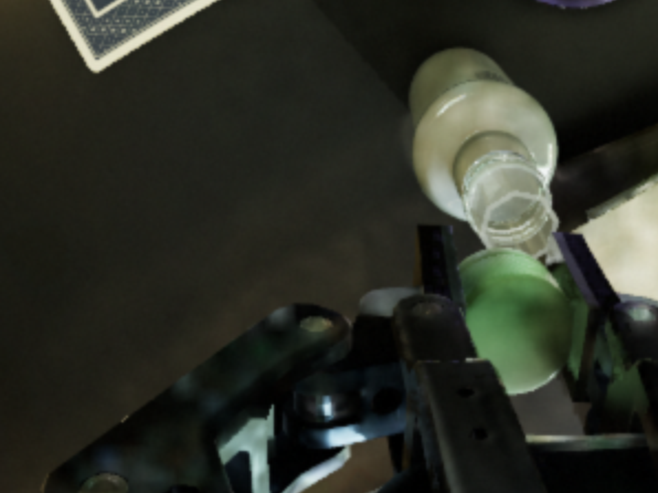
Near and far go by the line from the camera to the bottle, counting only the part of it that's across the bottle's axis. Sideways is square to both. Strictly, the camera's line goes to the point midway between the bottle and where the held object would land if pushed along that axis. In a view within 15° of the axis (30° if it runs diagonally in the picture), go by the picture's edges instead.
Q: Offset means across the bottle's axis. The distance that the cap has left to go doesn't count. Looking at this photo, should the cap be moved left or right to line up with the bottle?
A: It should be moved right.
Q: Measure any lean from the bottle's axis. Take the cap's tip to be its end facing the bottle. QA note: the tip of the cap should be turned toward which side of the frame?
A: Right
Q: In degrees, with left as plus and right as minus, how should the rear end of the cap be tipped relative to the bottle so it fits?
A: +4°
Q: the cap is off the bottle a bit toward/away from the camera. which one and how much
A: away, 2 mm
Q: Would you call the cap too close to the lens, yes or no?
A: No
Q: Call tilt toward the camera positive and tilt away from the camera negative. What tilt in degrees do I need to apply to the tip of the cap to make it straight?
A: +9°
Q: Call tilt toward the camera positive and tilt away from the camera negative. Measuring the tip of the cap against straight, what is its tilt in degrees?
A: -9°
